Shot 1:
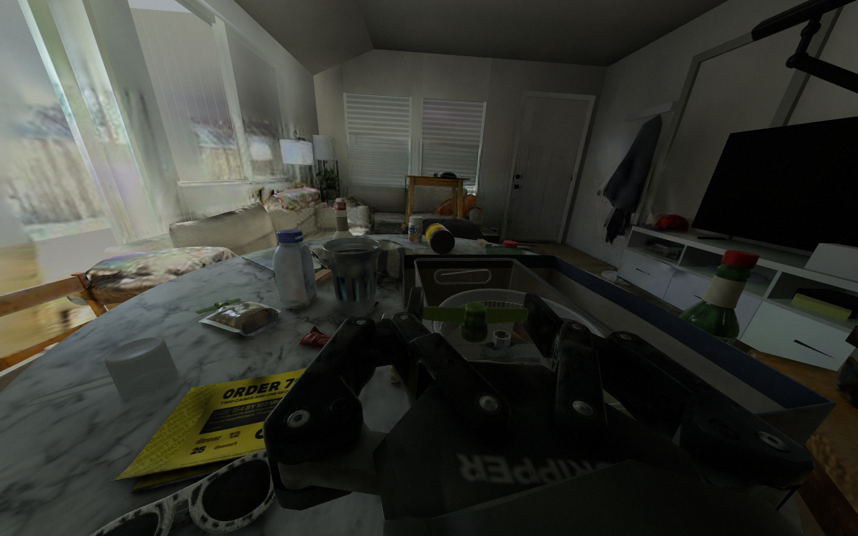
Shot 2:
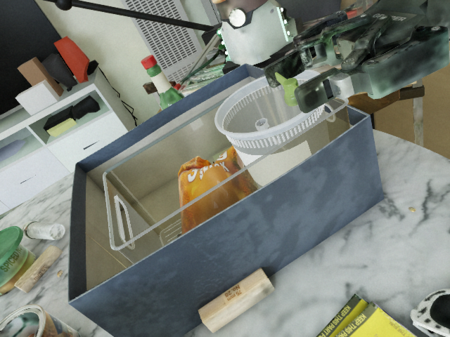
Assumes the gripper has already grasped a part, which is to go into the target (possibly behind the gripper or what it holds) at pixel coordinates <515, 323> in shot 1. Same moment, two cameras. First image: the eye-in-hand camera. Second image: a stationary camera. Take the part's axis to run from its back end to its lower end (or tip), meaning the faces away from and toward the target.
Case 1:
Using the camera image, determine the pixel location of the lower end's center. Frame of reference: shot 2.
[295, 102]
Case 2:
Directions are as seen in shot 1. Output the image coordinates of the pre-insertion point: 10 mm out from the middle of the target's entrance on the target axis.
[518, 311]
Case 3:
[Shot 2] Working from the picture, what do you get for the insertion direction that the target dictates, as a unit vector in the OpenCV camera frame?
[0.39, 0.72, 0.57]
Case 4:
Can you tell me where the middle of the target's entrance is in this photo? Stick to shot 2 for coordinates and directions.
[266, 98]
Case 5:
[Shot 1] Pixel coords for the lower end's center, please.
[472, 335]
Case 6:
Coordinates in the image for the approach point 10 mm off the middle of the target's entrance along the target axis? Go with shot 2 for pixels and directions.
[263, 90]
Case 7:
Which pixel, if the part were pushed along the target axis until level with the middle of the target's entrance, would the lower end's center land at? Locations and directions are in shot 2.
[295, 102]
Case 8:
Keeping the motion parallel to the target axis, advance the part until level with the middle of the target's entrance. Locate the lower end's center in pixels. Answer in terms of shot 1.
[472, 336]
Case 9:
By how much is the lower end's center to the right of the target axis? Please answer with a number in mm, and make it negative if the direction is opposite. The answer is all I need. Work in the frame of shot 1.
-26
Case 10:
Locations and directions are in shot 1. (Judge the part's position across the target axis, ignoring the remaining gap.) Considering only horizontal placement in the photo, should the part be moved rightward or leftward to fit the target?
It should be moved rightward.
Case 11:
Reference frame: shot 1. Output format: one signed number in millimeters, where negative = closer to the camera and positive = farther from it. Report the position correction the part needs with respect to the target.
26
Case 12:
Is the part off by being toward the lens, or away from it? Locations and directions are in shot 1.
Toward the lens, 26 mm.
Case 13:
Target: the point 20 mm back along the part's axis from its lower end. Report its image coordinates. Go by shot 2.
[289, 83]
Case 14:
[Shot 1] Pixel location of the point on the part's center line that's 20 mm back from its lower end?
[475, 308]
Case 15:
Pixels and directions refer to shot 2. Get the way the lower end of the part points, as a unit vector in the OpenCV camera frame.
[0.37, 0.72, 0.59]
